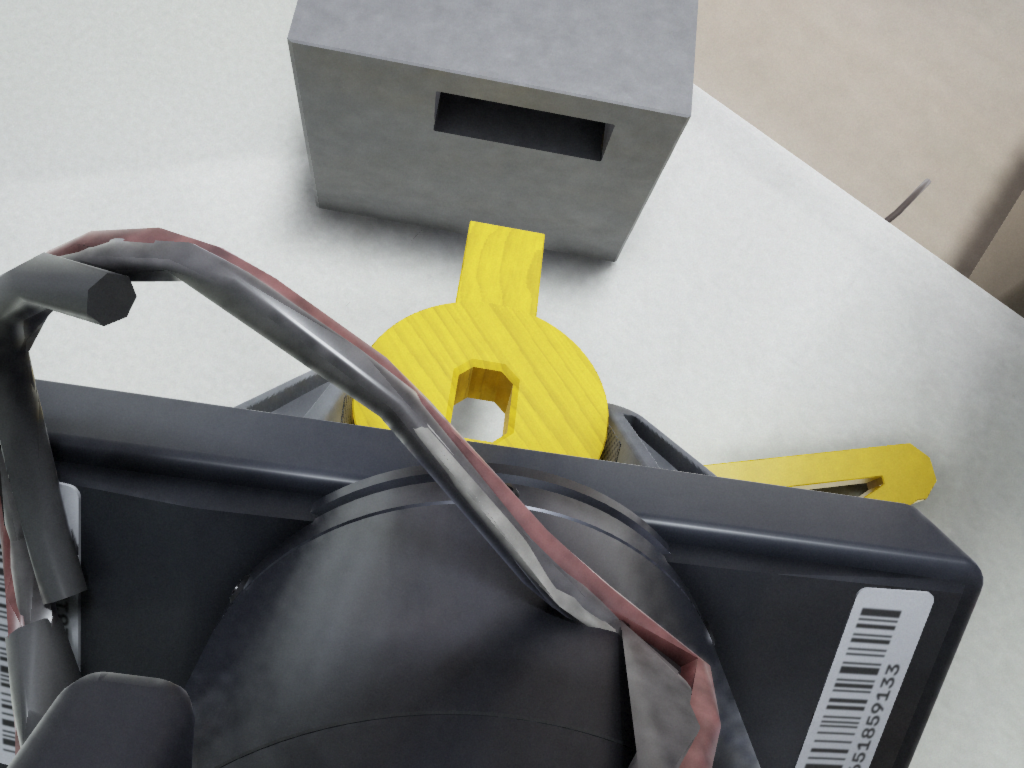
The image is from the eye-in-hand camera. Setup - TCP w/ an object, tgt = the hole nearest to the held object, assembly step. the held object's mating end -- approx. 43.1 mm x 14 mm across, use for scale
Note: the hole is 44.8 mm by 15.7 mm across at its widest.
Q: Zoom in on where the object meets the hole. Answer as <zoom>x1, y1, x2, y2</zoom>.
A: <zoom>180, 30, 790, 640</zoom>
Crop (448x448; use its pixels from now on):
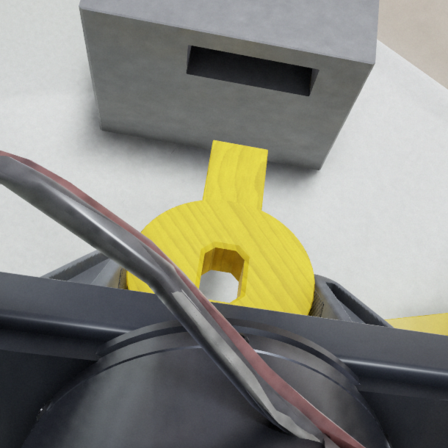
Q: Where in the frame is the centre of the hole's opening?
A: (251,71)
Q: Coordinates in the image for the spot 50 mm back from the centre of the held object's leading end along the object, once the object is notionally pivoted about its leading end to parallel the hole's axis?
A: (216,303)
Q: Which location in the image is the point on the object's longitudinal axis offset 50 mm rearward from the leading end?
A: (219,285)
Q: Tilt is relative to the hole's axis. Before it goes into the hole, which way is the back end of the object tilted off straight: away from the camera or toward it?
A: The back end is tilted 15° toward the camera.
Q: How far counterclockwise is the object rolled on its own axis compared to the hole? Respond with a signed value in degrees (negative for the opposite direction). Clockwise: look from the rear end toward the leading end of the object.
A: 0
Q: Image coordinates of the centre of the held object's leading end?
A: (237,159)
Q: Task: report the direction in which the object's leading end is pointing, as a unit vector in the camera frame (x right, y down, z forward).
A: [0.10, -0.81, 0.58]
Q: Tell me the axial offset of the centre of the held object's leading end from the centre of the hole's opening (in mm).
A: 33.5 mm
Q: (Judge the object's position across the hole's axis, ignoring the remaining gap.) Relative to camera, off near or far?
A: Far
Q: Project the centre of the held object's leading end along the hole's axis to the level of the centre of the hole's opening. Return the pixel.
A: (250,75)
